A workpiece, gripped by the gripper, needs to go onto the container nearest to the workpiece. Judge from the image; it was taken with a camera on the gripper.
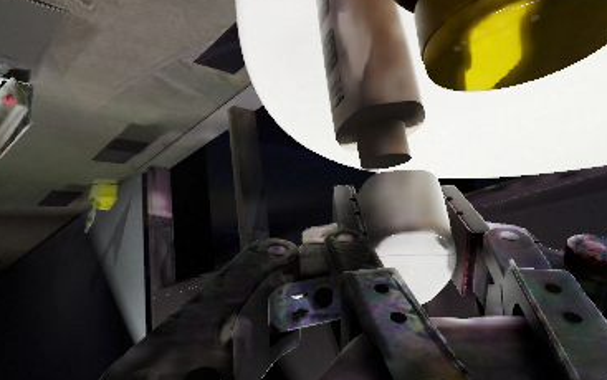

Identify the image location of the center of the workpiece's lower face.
(395, 214)
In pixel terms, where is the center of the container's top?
(386, 162)
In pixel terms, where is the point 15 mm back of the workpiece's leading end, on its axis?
(403, 251)
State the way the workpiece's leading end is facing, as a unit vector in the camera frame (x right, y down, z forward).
[0.01, -0.71, 0.70]
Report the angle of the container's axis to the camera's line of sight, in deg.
74
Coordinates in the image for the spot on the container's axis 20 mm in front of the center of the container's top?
(397, 217)
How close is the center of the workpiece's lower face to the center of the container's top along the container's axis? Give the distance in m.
0.019 m
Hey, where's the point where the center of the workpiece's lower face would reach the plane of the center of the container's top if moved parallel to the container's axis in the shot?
(385, 163)
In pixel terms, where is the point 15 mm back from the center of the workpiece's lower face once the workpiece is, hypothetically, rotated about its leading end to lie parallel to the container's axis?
(404, 258)
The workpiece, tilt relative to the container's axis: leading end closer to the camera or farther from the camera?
Farther
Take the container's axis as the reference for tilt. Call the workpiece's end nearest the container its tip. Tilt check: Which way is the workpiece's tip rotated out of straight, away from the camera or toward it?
The tip is rotated 27° away from the camera.
